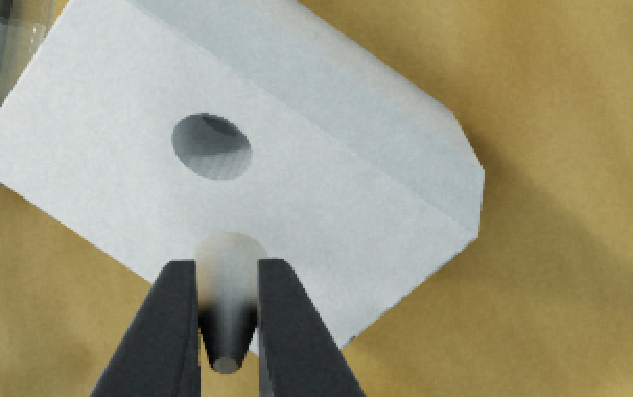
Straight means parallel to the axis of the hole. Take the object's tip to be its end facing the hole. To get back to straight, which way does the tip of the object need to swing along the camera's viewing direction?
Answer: Toward the camera
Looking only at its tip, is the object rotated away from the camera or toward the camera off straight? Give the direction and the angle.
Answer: Away from the camera, 8°
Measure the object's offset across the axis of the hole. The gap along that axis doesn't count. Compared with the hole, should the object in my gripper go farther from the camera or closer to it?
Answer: It should go closer to the camera.
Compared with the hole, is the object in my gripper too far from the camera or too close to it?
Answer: It's too far from the camera.
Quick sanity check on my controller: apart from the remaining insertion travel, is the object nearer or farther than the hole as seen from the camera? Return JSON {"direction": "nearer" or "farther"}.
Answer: {"direction": "farther"}
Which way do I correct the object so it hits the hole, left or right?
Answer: left
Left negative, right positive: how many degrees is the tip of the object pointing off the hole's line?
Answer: -12°
